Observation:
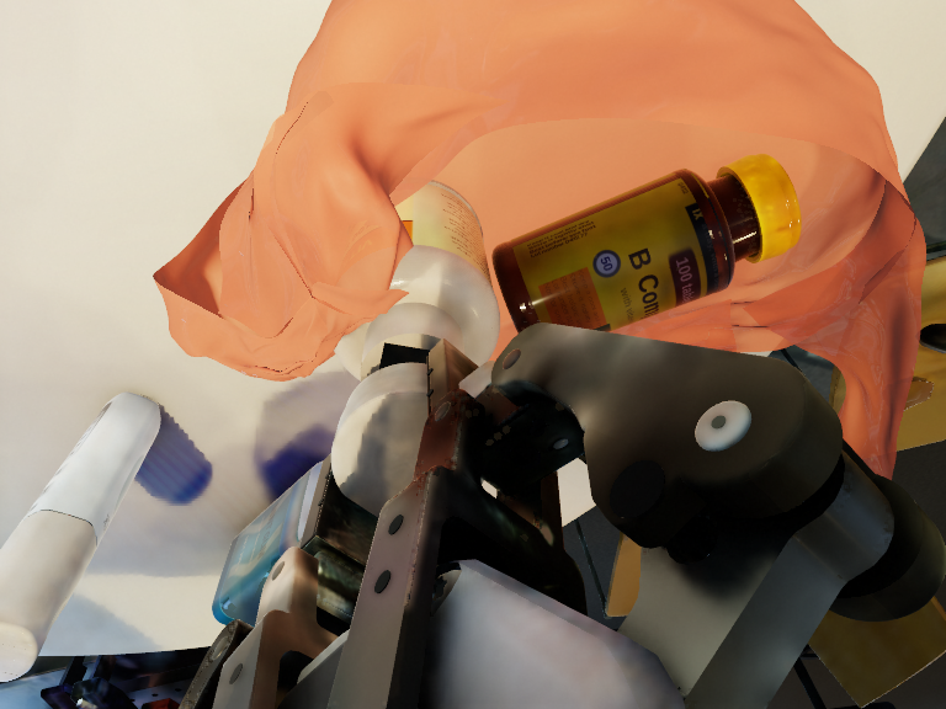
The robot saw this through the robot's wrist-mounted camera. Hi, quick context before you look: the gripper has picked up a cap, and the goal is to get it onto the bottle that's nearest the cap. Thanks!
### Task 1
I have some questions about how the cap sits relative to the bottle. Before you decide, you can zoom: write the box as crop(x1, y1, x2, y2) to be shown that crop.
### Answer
crop(300, 290, 570, 560)
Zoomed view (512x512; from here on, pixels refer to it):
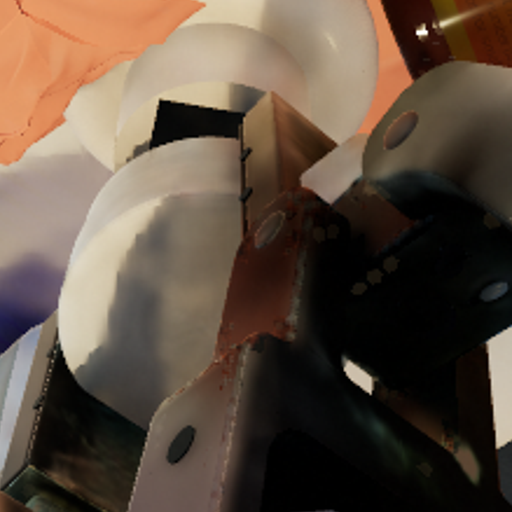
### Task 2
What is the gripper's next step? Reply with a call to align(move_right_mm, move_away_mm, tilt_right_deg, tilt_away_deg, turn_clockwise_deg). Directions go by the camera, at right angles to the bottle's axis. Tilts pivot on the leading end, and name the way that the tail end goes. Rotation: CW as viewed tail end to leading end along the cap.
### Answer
align(0.2, -7.2, 0, 15, 0)
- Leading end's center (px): (212, 255)
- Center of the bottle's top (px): (215, 165)
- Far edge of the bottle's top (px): (213, 240)
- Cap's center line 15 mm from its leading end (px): (210, 310)
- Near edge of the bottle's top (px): (217, 80)
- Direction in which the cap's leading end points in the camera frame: [-0.09, -0.38, 0.92]
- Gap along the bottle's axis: 12 mm
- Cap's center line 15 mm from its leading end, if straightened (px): (210, 332)
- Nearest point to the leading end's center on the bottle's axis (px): (214, 219)
